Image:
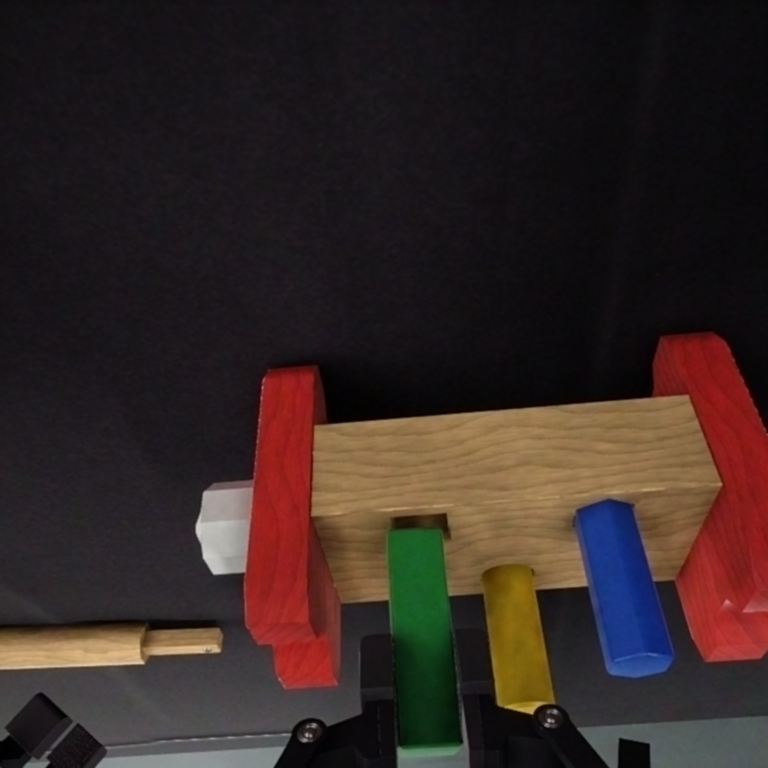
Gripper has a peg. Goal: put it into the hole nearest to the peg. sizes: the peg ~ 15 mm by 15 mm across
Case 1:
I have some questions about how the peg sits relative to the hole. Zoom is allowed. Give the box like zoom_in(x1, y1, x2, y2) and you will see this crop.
zoom_in(320, 460, 570, 710)
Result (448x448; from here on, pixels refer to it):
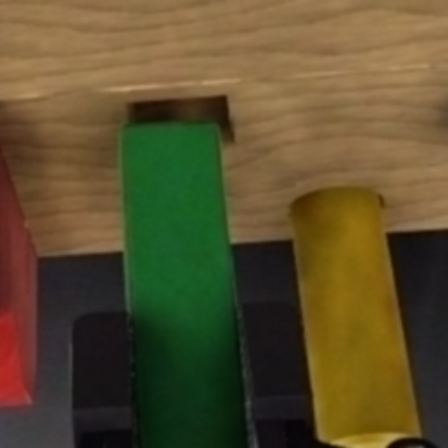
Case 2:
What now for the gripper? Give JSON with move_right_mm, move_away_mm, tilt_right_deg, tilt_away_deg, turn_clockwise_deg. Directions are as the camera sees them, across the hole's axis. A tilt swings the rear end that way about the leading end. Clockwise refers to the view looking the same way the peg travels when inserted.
{"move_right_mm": 2.4, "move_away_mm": -2.2, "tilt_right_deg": -1, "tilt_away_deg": -6, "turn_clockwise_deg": -5}
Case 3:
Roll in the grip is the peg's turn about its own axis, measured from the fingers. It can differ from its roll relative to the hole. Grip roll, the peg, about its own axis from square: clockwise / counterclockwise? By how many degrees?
Clockwise, 3°
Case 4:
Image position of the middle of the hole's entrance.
(181, 124)
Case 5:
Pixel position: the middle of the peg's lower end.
(167, 138)
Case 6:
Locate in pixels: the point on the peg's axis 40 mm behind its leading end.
(188, 412)
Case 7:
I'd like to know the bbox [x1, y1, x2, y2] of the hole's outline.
[127, 95, 232, 151]
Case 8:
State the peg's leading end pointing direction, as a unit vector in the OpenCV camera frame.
[-0.05, -0.83, 0.55]
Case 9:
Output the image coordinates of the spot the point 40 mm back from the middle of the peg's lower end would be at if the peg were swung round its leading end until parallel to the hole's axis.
(184, 404)
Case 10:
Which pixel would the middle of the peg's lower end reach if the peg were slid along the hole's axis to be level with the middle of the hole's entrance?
(166, 132)
